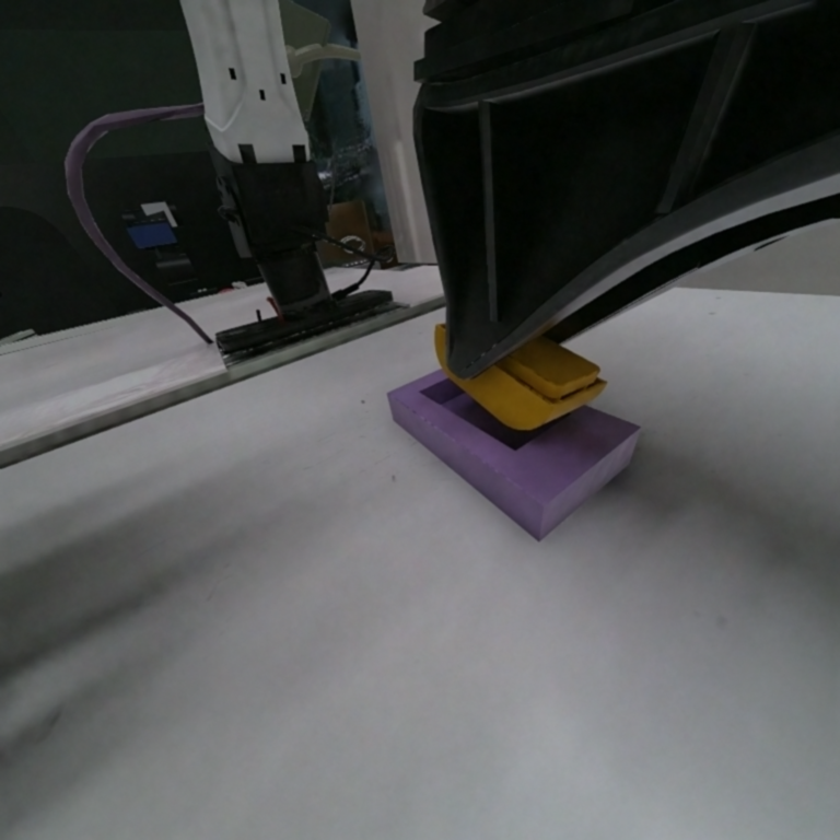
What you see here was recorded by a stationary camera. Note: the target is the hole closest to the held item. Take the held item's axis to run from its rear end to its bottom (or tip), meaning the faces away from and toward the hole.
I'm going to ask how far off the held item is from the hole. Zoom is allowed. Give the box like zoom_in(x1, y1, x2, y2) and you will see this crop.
zoom_in(390, 280, 730, 620)
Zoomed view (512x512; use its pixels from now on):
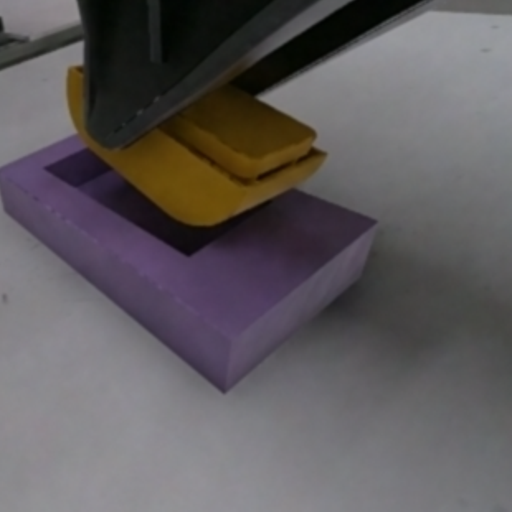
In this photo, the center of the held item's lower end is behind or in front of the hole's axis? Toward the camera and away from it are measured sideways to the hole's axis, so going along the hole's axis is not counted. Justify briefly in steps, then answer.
Bottom at [165, 164], hole at [143, 182]
Gap along the axis ≈ 7.5 mm
Pushed straight in, it lands at [165, 186]
Its miss has a component of 4.2 px toward the viewer
Scale that way ≈ 1.75 px/mm
Offset = 4.2 / 1.75 = 2.4 mm
Final answer: In front
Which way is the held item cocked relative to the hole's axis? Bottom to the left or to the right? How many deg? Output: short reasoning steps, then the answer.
Bottom at [165, 164]
10 mm back along its center line: [175, 135]
If it were straight, that would be at [166, 133]
The difference has a component of 9.9 px to the right
At about 3.73 px/mm, that's 9.9 / 3.73 = 2.7 mm
Its rear end leans asin(2.7 / 10) = 16° that way, so its bottom points to the left
Final answer: Left, 16°
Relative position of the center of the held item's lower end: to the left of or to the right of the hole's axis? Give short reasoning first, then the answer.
Bottom at [165, 164], hole at [143, 182]
Gap along the axis ≈ 7.5 mm
Pushed straight in, it lands at [165, 186]
Its miss has a component of 22.2 px to the right
Scale that way ≈ 3.37 px/mm
Offset = 22.2 / 3.37 = 6.6 mm
Final answer: Right
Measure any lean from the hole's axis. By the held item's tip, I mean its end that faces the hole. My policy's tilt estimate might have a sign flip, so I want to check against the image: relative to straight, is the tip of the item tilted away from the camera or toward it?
The tip is tilted away from the camera.
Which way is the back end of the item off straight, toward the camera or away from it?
Toward the camera, by 4°.
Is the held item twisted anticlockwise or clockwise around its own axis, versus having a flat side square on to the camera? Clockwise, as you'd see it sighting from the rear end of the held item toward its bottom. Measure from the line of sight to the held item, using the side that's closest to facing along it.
Clockwise
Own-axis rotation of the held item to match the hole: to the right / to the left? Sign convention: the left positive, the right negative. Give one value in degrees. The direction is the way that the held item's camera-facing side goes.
-1
